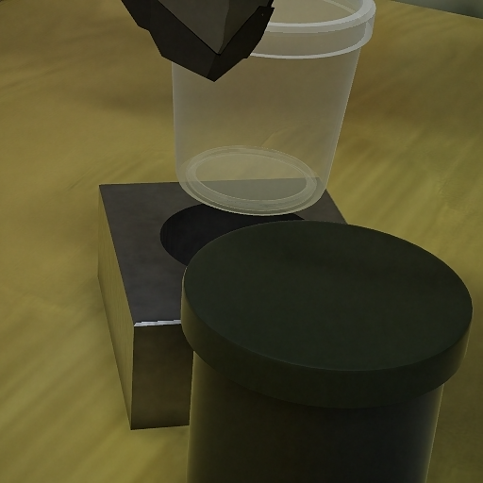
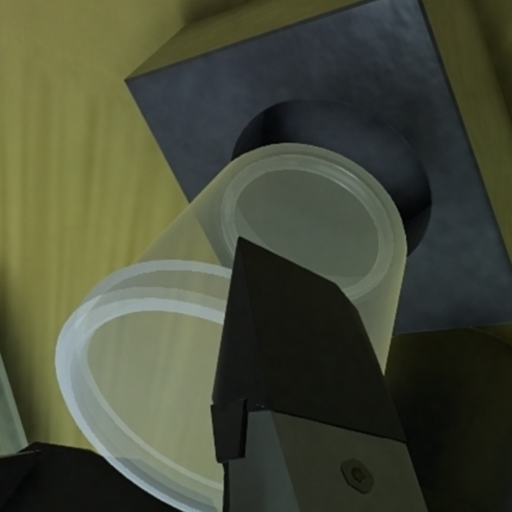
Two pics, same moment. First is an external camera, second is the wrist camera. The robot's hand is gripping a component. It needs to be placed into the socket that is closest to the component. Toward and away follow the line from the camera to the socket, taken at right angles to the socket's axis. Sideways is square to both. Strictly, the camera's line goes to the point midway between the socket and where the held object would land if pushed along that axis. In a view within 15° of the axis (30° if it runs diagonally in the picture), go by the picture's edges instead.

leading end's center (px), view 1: (250, 182)
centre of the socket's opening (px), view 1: (241, 237)
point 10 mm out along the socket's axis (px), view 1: (243, 208)
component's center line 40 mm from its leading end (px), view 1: (264, 53)
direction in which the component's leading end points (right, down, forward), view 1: [-0.09, 0.87, 0.49]
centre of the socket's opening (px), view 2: (326, 193)
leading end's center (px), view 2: (307, 228)
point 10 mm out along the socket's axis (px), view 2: (313, 216)
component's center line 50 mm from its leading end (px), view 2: (221, 393)
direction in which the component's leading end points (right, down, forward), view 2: [0.35, -0.60, 0.72]
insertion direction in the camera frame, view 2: [0.38, -0.58, 0.72]
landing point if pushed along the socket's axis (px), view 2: (331, 186)
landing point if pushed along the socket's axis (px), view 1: (246, 235)

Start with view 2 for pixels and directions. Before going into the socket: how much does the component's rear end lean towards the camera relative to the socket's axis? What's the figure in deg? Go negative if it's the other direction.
0

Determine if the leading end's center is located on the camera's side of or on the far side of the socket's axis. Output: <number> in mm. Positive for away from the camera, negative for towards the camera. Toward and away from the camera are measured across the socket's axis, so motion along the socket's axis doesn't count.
-2.3

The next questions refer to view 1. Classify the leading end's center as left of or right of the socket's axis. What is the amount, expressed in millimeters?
right, 1.4 mm

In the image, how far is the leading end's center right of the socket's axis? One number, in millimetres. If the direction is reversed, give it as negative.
1.4
